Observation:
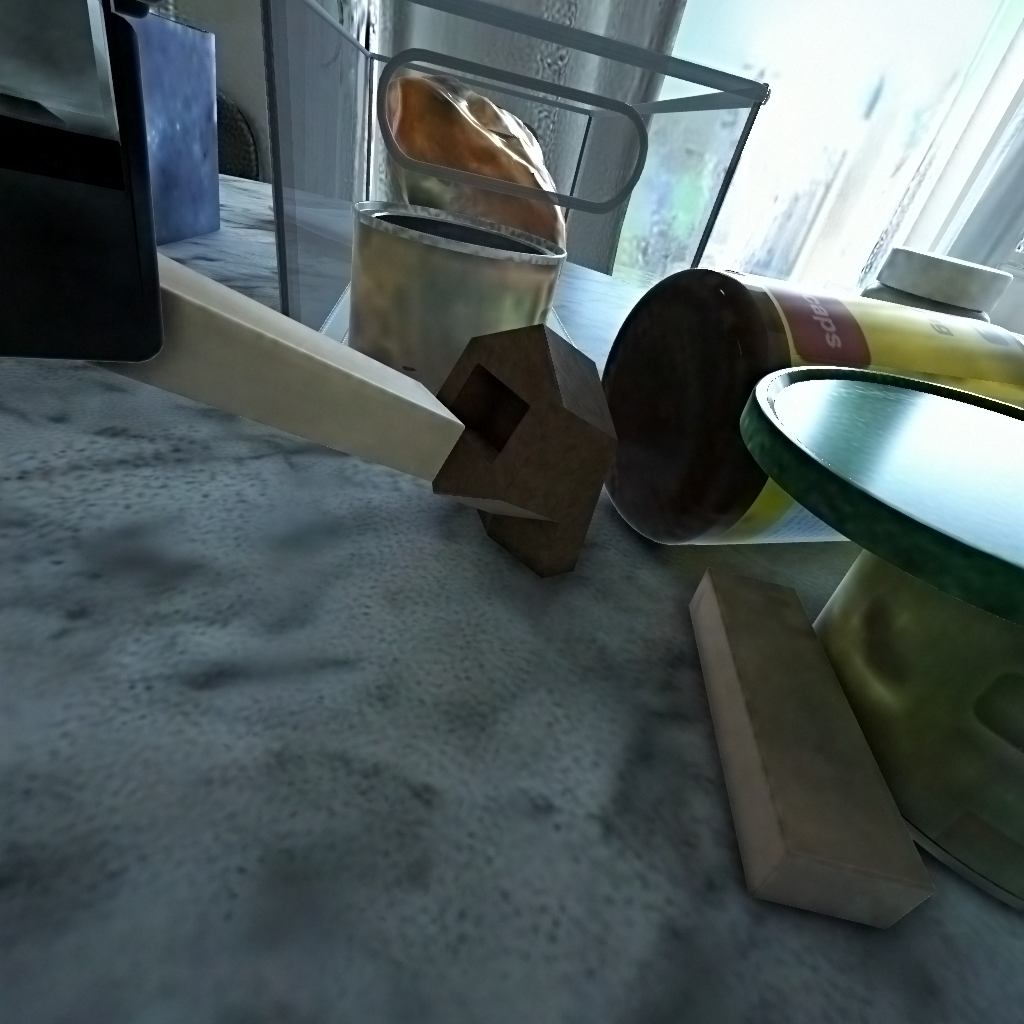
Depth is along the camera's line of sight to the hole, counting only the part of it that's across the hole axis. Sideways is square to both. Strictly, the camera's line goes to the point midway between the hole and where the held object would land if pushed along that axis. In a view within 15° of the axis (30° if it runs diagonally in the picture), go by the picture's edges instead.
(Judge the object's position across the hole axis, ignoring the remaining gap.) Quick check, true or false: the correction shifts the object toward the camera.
False
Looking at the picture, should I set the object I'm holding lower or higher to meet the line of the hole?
higher
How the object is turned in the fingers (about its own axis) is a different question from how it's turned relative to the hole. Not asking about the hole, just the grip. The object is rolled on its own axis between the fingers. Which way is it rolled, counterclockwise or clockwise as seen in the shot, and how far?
Counterclockwise, 1.6°
